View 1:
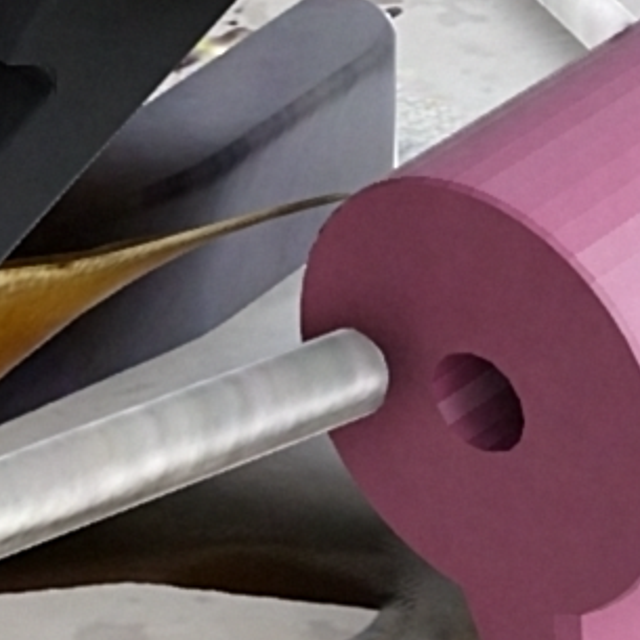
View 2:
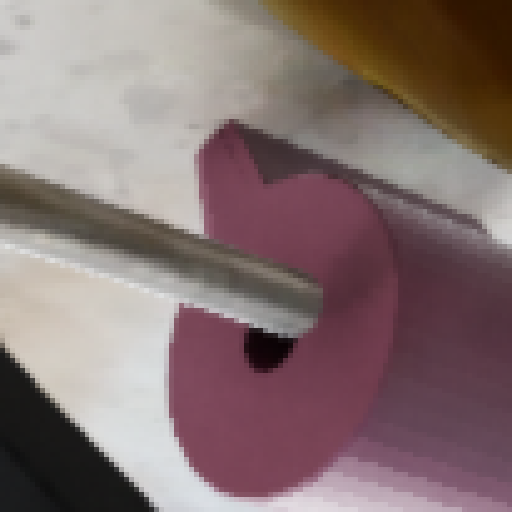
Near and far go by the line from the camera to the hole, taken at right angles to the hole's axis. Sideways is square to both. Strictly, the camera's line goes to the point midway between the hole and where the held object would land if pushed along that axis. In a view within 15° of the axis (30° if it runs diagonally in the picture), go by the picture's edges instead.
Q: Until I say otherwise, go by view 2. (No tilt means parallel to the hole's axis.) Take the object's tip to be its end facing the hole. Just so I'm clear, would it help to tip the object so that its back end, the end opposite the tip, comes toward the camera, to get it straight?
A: No
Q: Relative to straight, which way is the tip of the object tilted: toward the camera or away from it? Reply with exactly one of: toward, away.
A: away
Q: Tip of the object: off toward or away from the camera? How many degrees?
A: Away, 11°
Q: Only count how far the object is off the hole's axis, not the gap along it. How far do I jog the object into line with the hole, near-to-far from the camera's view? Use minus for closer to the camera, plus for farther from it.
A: +8 mm
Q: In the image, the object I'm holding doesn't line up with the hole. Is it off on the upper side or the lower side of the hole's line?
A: upper
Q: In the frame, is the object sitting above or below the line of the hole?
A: Above
